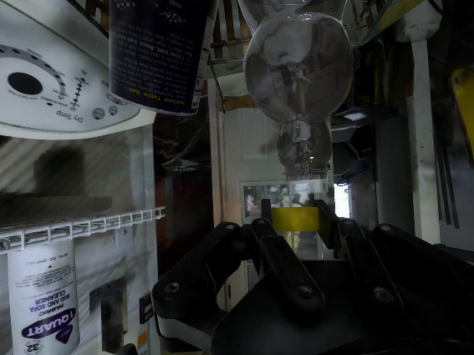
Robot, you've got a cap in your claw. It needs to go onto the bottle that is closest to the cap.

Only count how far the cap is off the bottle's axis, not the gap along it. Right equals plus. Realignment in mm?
9.9 mm

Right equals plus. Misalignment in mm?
-9.9 mm

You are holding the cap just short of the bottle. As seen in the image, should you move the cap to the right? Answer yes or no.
Yes

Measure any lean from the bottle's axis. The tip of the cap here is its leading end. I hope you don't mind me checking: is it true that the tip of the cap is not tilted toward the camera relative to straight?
Yes

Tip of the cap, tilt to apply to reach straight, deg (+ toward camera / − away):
8°

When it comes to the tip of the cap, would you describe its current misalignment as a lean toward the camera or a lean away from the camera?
Away
